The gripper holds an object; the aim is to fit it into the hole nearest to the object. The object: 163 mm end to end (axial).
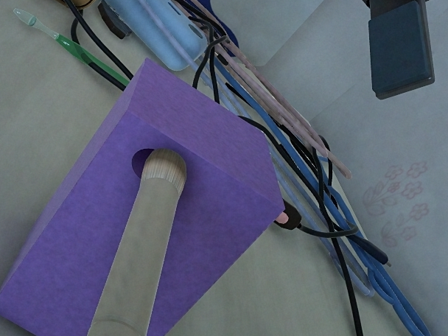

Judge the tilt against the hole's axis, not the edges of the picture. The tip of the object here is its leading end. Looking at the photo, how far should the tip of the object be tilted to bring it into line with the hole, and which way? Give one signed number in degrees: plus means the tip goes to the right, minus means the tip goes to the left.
-5°
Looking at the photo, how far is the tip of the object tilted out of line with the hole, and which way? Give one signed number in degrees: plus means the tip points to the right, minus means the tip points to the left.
5°
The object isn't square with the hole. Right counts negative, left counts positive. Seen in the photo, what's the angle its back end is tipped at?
5°
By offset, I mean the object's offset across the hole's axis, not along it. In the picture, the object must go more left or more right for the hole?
More left
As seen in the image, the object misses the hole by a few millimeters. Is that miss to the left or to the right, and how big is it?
To the right, 3.5 mm
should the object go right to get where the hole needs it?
no
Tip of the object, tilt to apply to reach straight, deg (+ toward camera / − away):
-8°
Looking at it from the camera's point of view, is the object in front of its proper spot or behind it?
front
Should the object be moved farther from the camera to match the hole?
Yes
